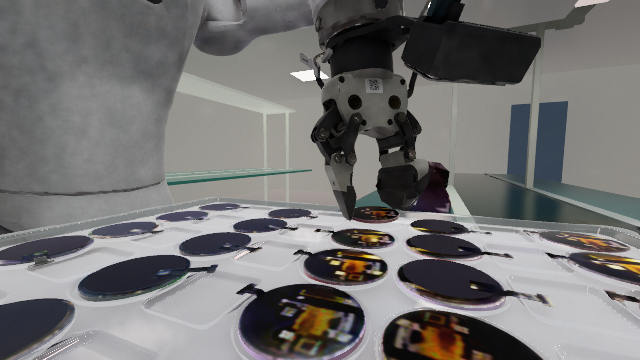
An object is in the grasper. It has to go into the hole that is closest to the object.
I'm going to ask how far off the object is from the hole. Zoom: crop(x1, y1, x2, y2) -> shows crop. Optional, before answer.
crop(320, 180, 420, 280)
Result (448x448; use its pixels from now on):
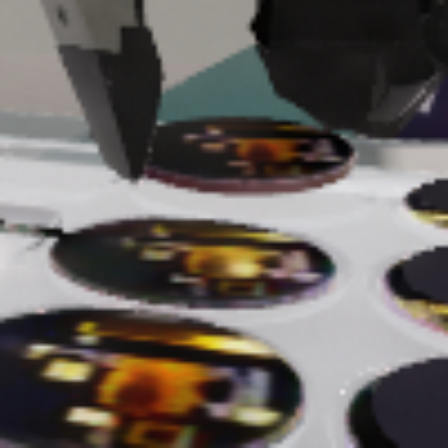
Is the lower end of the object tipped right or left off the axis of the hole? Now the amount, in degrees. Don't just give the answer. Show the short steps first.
Lower end at (239, 160)
10 mm back along its center line: (239, 113)
If it were straight, that would be at (240, 112)
The difference has a component of 1.2 px left
At about 4.98 px/mm, that's 1.2 / 4.98 = 0.2 mm
Its rear end leans asin(0.2 / 10) = 1° that way, so its lower end points right
Answer: right, 1 degree
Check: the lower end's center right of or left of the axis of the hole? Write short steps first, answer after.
Lower end at (239, 160), hole at (248, 185)
Gap along the axis ≈ 4.2 mm
Pushed straight in, it lands at (239, 180)
Its miss has a component of 10.0 px left
Scale that way ≈ 4.99 px/mm
Offset = 10.0 / 4.99 = 2.0 mm
Answer: left
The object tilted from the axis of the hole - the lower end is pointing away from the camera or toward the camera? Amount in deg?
away, 5 degrees
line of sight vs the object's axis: 73 degrees
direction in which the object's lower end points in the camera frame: [0.04, 0.99, 0.17]
